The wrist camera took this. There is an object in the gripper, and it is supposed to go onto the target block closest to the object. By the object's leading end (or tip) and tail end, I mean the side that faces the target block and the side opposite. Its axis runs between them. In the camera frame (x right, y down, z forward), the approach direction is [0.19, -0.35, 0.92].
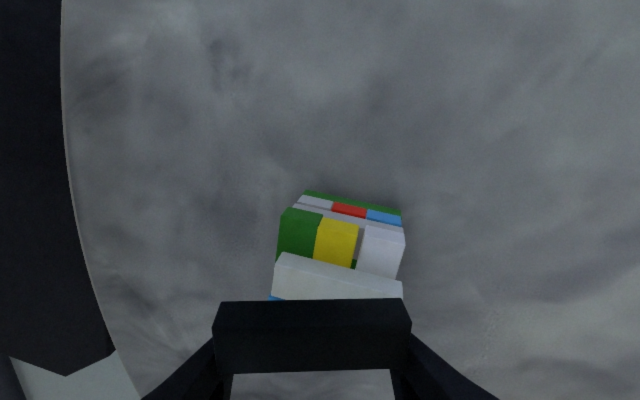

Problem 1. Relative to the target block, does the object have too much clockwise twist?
No.
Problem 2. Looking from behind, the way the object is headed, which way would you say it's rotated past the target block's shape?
Counterclockwise.
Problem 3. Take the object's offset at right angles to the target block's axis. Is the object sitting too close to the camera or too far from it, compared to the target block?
Too far
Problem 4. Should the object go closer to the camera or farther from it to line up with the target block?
Closer
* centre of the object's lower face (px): (312,321)
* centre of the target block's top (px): (334,247)
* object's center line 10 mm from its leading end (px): (313,349)
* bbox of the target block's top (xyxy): [311, 225, 358, 268]
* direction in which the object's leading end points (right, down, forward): [-0.05, -0.36, 0.93]
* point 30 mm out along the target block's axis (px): (320,293)
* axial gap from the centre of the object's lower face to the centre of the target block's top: 0.040 m
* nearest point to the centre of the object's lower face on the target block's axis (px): (313,315)
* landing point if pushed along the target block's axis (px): (333,252)
